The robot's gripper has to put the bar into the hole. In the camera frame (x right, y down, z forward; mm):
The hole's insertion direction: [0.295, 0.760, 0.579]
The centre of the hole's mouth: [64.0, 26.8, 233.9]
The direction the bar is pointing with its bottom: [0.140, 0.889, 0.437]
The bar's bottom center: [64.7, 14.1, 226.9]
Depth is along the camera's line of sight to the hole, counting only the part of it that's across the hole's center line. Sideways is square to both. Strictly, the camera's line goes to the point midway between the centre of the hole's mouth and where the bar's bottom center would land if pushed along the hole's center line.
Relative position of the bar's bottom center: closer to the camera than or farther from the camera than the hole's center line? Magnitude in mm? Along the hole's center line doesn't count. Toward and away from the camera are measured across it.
3 mm farther
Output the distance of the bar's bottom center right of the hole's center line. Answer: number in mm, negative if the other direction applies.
5
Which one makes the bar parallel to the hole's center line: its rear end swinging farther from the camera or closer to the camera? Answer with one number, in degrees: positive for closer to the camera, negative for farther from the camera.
12
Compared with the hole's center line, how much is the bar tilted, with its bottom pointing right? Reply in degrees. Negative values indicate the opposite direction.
-8
